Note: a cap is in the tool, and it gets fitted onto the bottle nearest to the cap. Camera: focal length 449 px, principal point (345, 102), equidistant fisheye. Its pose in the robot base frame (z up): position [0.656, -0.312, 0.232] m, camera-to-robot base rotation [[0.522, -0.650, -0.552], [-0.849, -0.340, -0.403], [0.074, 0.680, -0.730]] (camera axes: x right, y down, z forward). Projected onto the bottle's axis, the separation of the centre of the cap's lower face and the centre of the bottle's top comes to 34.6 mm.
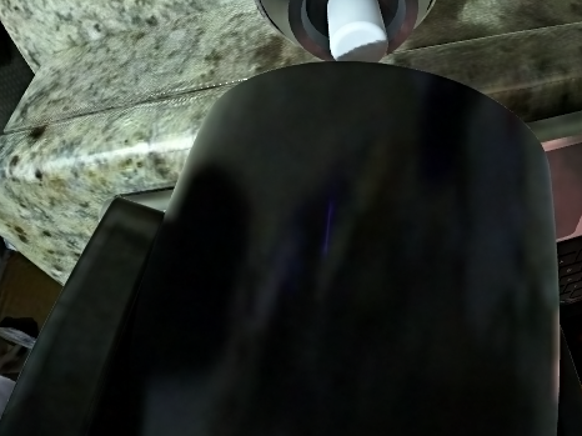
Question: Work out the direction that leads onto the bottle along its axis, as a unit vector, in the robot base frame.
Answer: [0.00, 0.00, -1.00]
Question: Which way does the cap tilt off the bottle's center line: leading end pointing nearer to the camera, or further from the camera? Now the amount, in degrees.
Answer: 4° nearer
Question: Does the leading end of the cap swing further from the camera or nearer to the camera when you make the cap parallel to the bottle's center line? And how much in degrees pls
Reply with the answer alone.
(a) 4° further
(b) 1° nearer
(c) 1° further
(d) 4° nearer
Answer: a
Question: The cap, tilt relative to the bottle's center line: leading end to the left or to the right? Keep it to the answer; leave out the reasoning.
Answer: right
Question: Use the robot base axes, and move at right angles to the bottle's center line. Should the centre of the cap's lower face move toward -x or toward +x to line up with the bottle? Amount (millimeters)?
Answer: 1 mm +x
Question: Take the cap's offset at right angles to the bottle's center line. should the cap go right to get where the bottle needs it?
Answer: yes
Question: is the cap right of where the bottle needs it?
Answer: no
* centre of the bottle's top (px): (359, 49)
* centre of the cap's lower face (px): (370, 188)
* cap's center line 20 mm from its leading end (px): (348, 321)
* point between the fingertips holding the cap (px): (336, 291)
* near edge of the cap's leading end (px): (343, 58)
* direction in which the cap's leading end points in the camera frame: [0.16, -0.75, 0.65]
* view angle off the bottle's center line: 37°
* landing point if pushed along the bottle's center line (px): (350, 48)
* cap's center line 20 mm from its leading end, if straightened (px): (387, 317)
